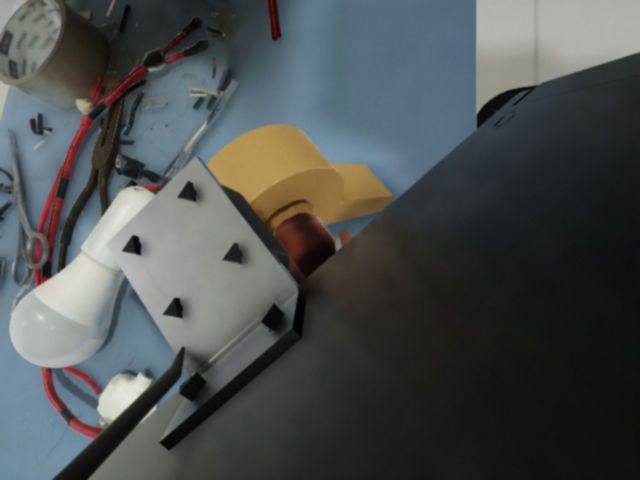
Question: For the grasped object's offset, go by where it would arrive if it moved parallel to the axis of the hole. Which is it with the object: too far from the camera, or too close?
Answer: Too close to the camera, 5.4 mm.
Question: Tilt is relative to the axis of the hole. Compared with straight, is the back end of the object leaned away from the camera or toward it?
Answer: Toward the camera
